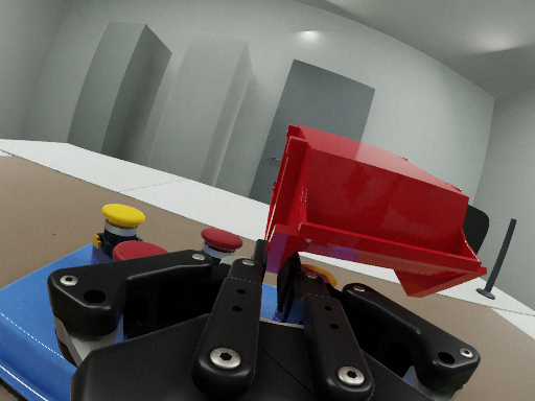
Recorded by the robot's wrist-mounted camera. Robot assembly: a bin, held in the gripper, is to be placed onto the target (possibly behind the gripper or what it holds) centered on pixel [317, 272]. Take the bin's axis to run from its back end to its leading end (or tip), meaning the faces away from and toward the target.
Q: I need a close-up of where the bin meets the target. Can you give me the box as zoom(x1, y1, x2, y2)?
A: zoom(170, 40, 440, 310)
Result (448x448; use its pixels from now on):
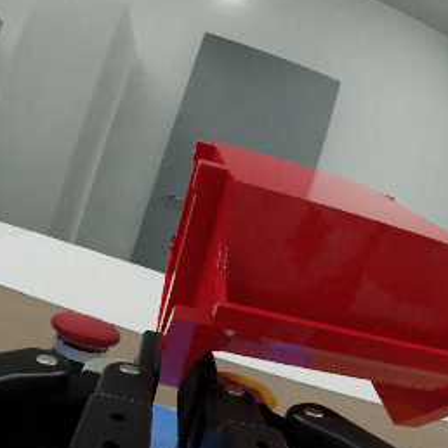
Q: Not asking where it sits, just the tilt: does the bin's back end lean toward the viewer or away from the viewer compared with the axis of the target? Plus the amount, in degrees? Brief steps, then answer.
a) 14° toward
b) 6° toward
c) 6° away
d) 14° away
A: If it were straight, the bin would be seen about 80° from end-on
It's seen about 66° from end-on
Its back end leans 80 - 66 = 14° toward the viewer, so its leading end points away from the viewer
Answer: a
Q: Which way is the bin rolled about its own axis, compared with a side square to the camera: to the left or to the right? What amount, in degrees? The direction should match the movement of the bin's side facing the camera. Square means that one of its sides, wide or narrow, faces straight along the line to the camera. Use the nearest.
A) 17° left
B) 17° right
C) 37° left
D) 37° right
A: B
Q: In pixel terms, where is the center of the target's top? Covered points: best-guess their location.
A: (244, 384)
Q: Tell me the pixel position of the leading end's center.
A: (269, 323)
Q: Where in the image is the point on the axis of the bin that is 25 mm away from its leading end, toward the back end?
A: (285, 278)
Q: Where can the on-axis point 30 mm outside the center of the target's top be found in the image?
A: (265, 330)
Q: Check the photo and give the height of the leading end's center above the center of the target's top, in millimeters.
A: 33.7
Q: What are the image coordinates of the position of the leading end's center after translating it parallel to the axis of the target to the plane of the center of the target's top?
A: (246, 383)
